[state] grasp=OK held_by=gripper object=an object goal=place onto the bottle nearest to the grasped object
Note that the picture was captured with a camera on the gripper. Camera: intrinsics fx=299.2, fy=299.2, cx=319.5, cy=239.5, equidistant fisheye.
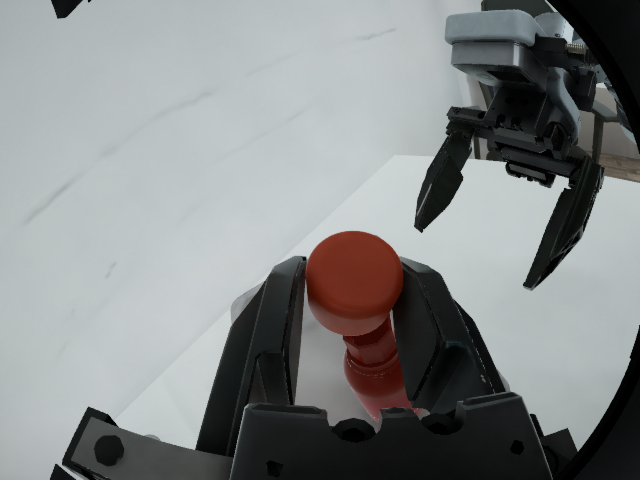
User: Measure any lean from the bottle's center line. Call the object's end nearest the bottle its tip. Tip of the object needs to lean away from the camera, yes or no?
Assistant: No
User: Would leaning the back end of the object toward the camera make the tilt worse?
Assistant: Yes
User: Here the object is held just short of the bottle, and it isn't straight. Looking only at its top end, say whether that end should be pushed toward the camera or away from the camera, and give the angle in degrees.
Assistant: Away from the camera, 23.8°
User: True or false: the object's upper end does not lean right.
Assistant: false
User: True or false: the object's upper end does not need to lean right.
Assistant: true
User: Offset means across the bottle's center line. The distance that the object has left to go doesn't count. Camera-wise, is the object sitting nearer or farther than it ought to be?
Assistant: nearer
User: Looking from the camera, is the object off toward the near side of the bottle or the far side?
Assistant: Near side
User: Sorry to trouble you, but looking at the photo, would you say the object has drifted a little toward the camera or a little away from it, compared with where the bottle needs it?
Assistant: toward
